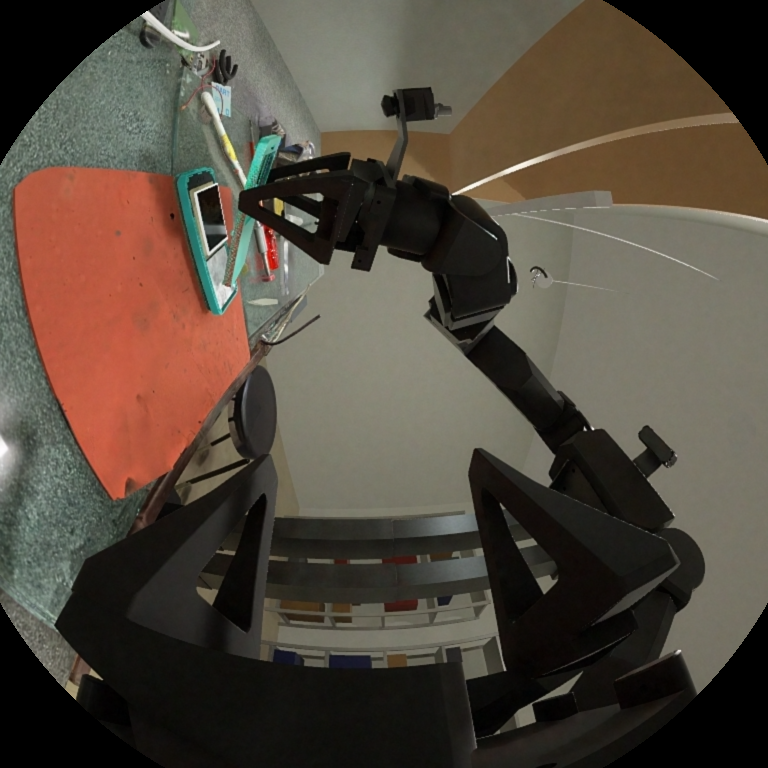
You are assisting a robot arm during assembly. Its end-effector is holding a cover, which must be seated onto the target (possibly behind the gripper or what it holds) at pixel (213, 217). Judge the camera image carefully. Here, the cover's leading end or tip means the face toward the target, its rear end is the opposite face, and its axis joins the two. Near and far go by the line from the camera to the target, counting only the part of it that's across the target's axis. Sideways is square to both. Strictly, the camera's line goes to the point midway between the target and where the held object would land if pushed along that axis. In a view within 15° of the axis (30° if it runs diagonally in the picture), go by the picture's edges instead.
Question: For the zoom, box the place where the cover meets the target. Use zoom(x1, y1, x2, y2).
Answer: zoom(80, 80, 330, 330)
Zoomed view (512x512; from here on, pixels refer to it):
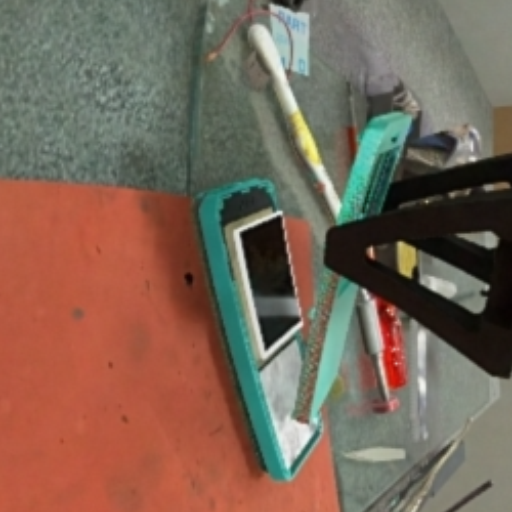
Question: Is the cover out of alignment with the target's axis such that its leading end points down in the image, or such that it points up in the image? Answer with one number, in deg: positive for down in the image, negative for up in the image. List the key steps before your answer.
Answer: Leading end at [331, 269]
10 mm back along its center line: [354, 275]
If it were straight, that would be at [354, 265]
The difference has a component of 9.5 px down in the image
At about 2.46 px/mm, that's 9.5 / 2.46 = 3.9 mm
Its rear end leans asin(3.9 / 10) = 23° that way, so its leading end points up in the image
=> -23
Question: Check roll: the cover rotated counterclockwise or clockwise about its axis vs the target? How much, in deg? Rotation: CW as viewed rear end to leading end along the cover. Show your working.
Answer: Across its leading end, its midline runs from [305, 394] to [374, 125]
Matched to the target, that would run from [302, 399] to [376, 125]
So it's rolled about 4° counterclockwise
=> 4° counterclockwise
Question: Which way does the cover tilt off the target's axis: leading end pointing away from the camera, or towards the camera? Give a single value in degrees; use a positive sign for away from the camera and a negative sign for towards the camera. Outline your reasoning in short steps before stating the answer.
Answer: If it were straight, the cover would be seen about 67° from end-on
It's seen about 79° from end-on
Its rear end leans 79 - 67 = 12° away from the camera, so its leading end points towards the camera
=> -12
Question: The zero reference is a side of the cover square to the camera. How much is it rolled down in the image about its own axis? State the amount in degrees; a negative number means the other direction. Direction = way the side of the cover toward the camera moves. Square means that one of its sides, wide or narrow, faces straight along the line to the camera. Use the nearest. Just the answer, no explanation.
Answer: 21
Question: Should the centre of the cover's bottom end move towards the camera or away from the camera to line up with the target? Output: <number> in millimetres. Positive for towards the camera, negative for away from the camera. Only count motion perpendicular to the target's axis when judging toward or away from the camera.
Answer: -0.9
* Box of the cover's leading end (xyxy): [288, 120, 388, 425]
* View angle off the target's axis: 62°
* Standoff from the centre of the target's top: 26.9 mm
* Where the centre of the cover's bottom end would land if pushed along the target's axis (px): [271, 281]
